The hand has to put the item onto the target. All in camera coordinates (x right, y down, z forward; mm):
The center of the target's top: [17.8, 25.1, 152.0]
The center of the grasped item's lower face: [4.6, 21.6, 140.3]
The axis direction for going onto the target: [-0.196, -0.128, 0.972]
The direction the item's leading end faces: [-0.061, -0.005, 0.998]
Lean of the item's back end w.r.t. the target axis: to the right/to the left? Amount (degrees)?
left, 8°
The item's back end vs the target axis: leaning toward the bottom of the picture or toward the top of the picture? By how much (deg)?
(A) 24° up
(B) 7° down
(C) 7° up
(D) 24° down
C
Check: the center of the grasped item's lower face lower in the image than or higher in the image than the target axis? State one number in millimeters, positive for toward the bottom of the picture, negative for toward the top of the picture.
-5
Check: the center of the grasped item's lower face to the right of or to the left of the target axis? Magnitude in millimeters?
left, 15 mm
